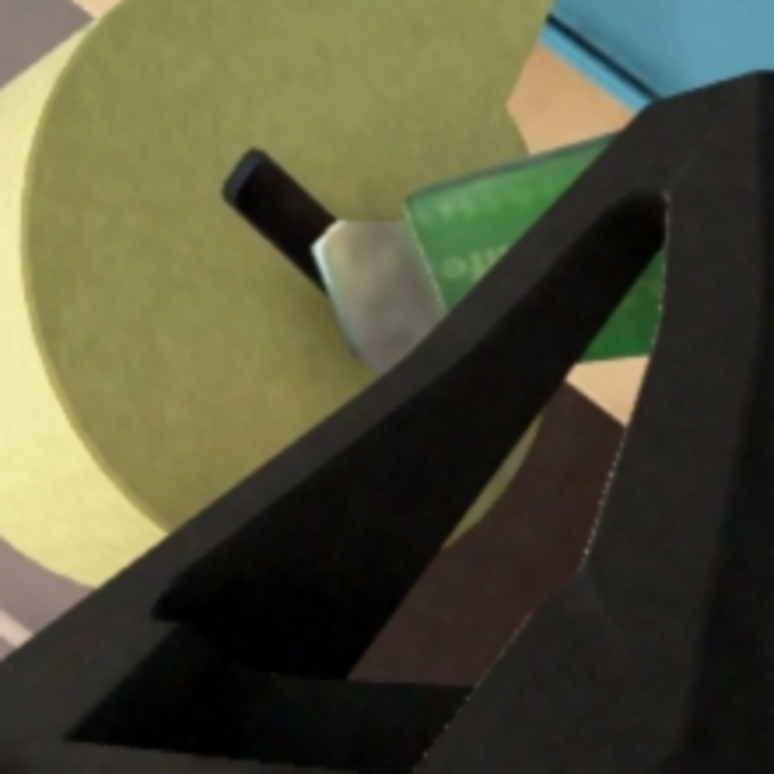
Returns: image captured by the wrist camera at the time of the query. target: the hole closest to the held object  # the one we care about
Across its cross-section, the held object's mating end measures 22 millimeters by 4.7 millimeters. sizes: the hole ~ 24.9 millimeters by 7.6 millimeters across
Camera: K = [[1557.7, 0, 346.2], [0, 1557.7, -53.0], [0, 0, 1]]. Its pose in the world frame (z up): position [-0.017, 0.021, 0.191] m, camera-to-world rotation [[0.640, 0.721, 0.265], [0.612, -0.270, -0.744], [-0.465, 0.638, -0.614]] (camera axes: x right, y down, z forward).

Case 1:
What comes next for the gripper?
Swing the held object's back end 4.8 degrees up in the image and 7.4 degrees closer to the camera, pivoting on its leading end. Roll it 21.8 degrees counterclockwise, as seen from its back end. Move the held object 7 mm up in the image and 5 mm farther from the camera. Then guide it straight in.
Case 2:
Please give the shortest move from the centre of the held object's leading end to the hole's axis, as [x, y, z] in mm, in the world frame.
[-3.2, -0.3, -8.0]
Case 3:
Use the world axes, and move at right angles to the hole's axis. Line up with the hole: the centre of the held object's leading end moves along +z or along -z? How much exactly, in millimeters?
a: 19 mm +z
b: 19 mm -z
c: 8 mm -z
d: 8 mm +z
c
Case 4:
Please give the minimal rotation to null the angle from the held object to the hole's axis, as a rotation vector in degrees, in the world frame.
[3, 0, 8]
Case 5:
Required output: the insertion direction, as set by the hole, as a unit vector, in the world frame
[0.11, -0.99, 0.00]
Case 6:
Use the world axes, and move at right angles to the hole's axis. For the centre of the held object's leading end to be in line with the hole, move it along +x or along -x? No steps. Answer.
-x
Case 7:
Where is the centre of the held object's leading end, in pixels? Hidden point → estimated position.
x=331, y=306
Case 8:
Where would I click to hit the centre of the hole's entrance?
x=319, y=245
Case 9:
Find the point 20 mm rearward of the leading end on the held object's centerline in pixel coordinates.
x=454, y=284
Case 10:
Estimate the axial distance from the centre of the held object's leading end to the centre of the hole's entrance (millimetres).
6 mm
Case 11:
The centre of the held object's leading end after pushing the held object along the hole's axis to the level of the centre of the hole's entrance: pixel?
x=306, y=314
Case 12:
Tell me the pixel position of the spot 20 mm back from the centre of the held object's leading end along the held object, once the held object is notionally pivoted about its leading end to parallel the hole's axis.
x=432, y=275
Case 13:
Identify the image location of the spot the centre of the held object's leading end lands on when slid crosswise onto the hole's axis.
x=344, y=236
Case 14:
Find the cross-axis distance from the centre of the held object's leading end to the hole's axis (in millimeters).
9 mm
